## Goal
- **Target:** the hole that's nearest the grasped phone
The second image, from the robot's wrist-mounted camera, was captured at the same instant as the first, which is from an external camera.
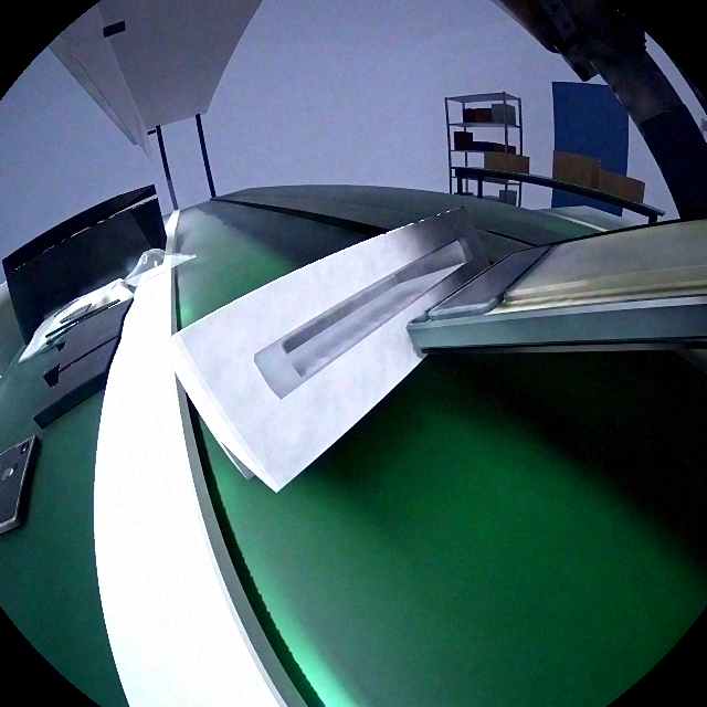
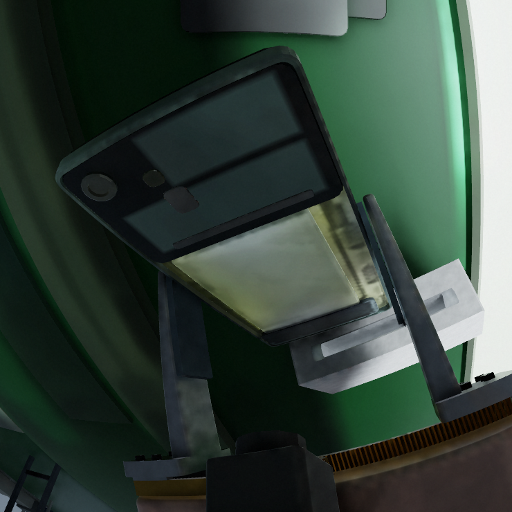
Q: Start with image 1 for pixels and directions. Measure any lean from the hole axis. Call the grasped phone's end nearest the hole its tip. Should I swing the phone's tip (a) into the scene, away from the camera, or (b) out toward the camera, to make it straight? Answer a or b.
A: b
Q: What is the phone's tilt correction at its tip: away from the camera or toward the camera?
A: The tip needs 5.0° toward the camera.
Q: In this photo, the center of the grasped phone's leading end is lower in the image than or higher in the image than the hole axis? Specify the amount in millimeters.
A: 6.3 mm lower
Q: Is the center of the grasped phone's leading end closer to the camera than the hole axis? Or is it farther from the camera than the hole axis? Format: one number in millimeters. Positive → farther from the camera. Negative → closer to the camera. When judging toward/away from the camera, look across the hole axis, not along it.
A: 30.8
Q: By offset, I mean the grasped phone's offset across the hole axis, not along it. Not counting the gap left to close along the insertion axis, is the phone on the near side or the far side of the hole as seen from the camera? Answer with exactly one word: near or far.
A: far
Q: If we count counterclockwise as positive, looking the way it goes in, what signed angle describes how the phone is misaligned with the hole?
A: -1.5°
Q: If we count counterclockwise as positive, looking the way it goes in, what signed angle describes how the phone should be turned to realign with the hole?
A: 1.5°
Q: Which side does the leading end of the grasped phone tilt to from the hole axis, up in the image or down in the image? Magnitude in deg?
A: 1.8° up
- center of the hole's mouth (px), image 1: x=404, y=287
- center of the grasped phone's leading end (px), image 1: x=474, y=290
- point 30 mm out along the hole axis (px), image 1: x=505, y=257
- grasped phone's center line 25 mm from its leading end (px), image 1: x=540, y=278
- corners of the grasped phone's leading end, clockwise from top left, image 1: x=400, y=325, x=509, y=252, x=514, y=270, x=411, y=353
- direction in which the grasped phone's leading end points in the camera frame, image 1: [-0.54, 0.01, 0.84]
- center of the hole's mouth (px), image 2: x=383, y=327
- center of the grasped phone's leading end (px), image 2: x=329, y=324
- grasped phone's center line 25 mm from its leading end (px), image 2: x=317, y=309
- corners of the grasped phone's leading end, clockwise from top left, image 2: x=271, y=335, x=387, y=297, x=391, y=309, x=273, y=347
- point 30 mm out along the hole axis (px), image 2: x=369, y=312
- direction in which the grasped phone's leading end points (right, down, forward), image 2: [0.30, 0.56, 0.78]
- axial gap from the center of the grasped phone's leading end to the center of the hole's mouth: 3.8 mm
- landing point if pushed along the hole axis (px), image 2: x=332, y=325
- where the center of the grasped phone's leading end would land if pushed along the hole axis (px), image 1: x=464, y=292
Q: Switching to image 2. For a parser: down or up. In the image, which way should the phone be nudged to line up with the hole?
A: down
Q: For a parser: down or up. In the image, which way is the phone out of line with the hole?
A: up
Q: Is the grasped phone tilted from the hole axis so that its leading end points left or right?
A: left
